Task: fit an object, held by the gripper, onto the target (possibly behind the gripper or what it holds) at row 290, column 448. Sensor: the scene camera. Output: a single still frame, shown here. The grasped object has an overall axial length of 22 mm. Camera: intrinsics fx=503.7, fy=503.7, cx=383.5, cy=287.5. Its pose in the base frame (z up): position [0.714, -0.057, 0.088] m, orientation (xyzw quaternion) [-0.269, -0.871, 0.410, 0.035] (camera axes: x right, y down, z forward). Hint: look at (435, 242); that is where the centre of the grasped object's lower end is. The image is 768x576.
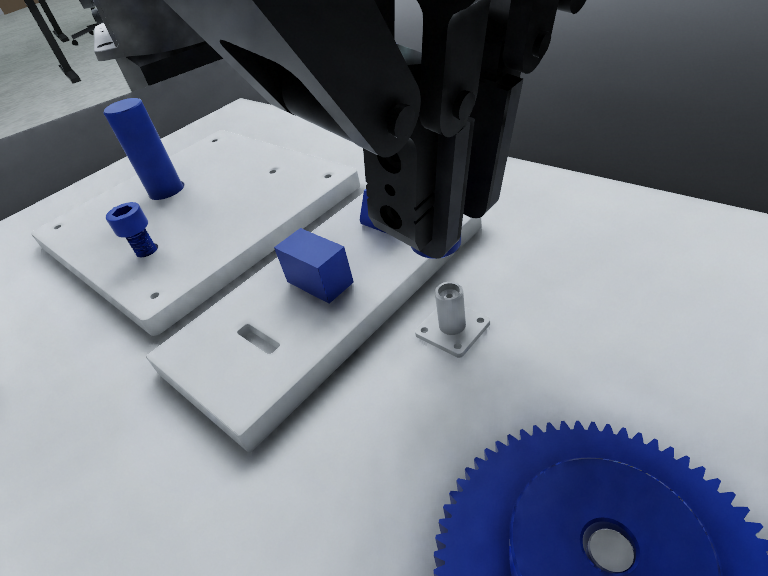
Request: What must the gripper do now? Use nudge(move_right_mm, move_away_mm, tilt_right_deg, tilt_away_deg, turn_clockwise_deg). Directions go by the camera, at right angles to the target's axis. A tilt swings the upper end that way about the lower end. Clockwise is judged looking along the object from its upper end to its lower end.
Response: nudge(2.3, -6.4, -3, 4, 0)
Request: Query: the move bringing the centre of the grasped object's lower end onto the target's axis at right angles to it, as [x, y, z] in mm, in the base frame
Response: [1.4, 6.7, 0.0]
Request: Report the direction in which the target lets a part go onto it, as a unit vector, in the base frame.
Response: [0.00, 0.00, -1.00]
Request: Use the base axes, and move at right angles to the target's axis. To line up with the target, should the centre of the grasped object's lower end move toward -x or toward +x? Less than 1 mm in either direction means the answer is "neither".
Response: +x
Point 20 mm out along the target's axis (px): (443, 235)
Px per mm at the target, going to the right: 3.5
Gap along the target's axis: 13.2 mm
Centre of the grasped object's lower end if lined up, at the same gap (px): (445, 255)
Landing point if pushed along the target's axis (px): (439, 276)
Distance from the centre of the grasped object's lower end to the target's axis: 6.8 mm
